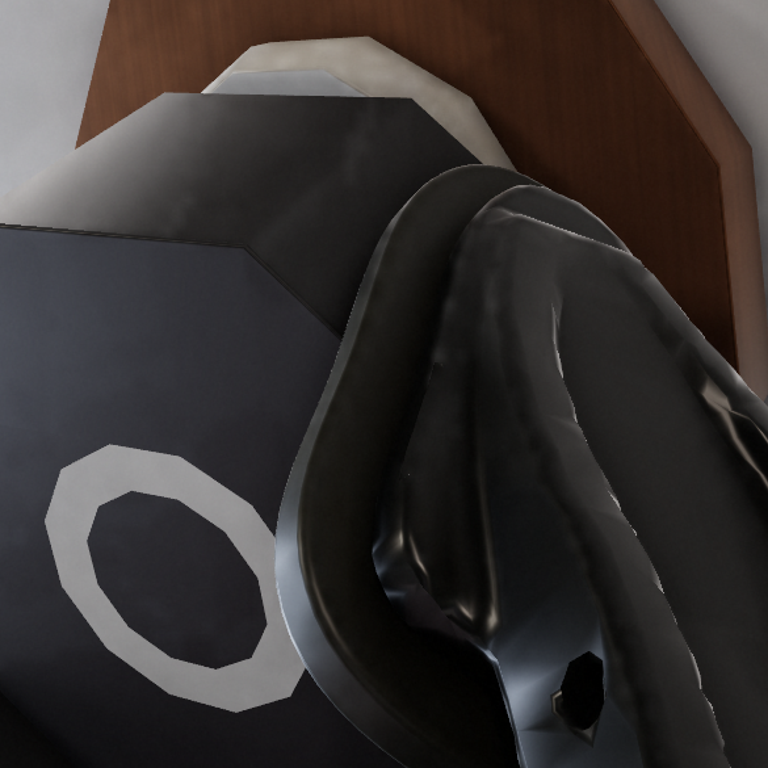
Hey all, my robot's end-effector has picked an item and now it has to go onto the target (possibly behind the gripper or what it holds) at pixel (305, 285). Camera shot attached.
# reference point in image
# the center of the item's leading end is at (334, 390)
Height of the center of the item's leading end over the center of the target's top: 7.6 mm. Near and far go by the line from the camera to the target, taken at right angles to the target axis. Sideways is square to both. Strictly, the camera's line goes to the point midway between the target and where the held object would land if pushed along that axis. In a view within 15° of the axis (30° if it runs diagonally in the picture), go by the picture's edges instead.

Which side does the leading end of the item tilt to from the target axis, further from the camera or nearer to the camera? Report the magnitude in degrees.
Further, 3.3 deg

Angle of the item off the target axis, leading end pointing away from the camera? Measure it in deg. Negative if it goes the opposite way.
3.3

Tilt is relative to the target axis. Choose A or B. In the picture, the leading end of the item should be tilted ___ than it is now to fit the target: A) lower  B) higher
A

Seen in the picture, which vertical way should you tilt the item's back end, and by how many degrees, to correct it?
Up, 13.3°

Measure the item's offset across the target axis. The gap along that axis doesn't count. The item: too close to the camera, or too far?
Too close

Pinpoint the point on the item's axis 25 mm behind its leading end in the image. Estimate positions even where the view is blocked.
(194, 557)

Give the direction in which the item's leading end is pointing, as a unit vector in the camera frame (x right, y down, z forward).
[0.45, -0.36, 0.82]

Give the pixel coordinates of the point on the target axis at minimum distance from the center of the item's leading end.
(257, 307)

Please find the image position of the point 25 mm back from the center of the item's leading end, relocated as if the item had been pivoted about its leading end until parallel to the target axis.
(147, 498)

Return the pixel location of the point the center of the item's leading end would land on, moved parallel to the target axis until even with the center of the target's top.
(380, 363)
